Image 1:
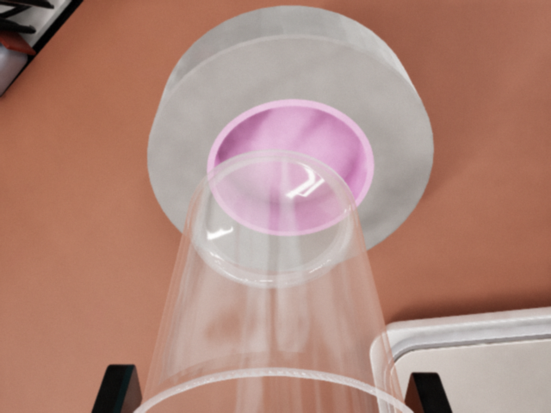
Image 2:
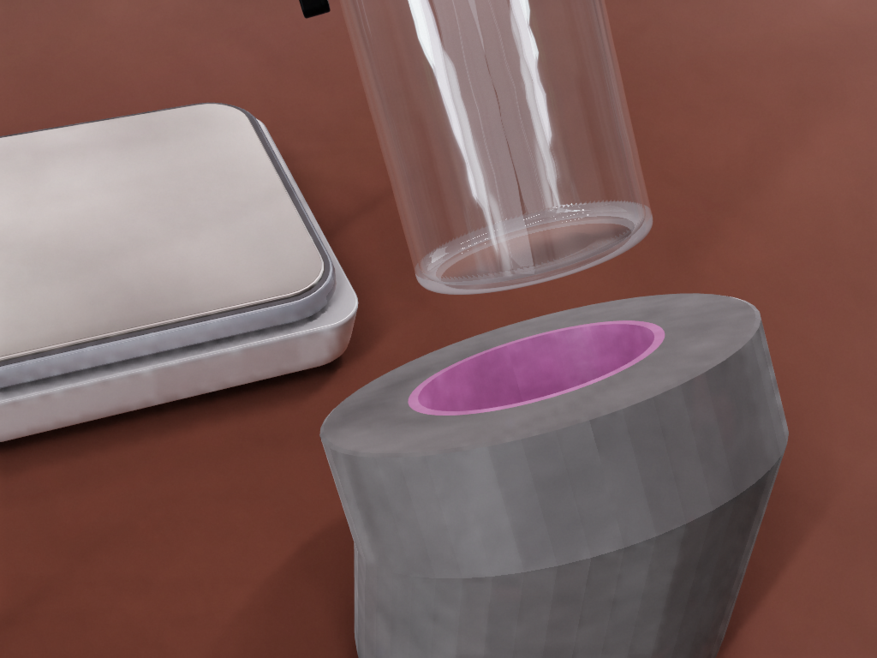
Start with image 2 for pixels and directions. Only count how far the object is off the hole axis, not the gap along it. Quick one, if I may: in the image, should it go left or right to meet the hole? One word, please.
left

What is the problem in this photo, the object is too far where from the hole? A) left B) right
B

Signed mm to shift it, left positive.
8 mm

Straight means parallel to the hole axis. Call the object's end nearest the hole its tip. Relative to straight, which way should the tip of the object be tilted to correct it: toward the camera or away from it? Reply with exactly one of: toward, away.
toward

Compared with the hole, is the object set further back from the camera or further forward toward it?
Further back

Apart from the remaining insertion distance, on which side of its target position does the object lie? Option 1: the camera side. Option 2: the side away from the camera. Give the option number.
2

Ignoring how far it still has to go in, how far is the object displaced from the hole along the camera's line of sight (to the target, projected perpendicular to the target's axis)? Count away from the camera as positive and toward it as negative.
+1 mm
